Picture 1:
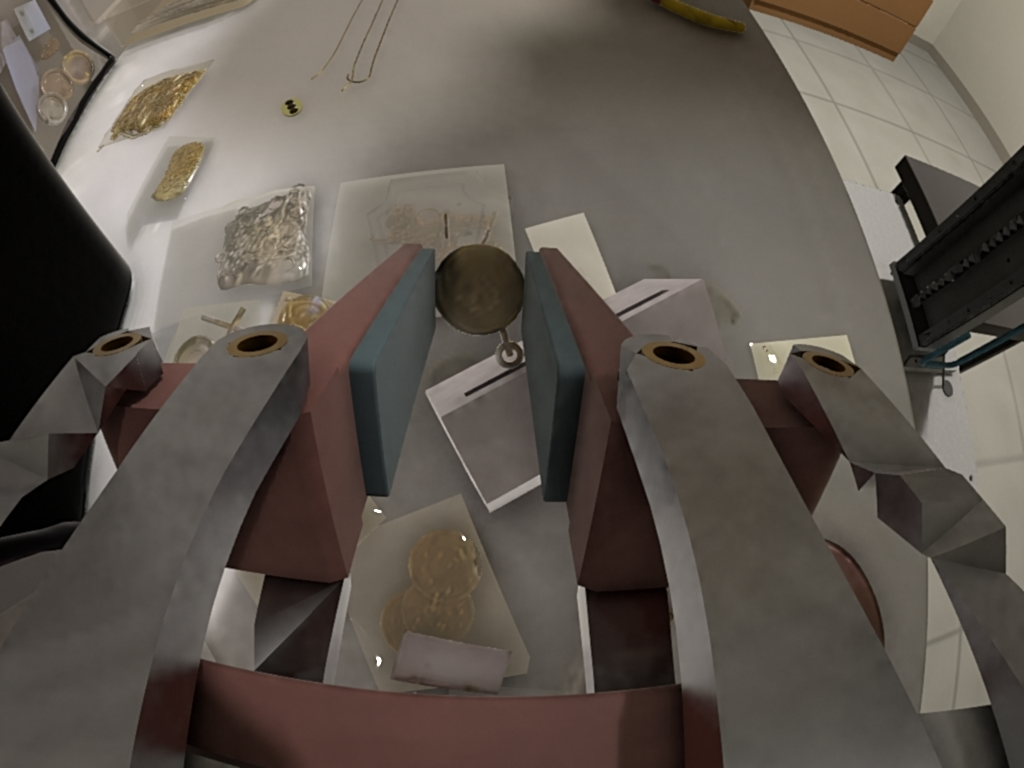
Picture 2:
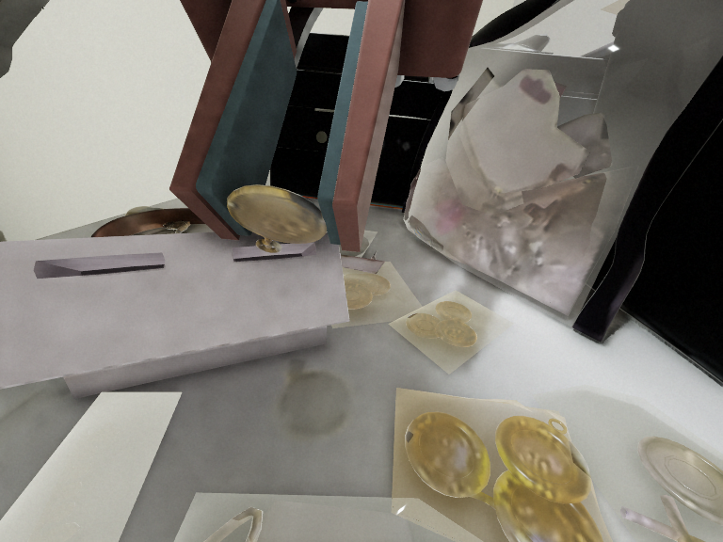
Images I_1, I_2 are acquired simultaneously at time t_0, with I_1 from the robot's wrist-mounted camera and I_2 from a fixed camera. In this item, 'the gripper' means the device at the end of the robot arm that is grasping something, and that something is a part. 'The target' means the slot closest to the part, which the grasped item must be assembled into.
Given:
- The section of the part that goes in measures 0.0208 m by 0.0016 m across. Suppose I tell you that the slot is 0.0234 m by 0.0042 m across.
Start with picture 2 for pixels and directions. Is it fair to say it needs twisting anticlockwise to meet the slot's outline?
Yes
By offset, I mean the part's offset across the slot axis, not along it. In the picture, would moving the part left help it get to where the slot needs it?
No
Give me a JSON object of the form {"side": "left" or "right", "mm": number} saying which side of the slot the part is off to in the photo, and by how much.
{"side": "left", "mm": 2}
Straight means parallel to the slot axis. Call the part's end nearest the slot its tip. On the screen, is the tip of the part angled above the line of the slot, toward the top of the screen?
No
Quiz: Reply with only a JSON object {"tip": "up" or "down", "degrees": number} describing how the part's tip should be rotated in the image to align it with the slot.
{"tip": "up", "degrees": 9}
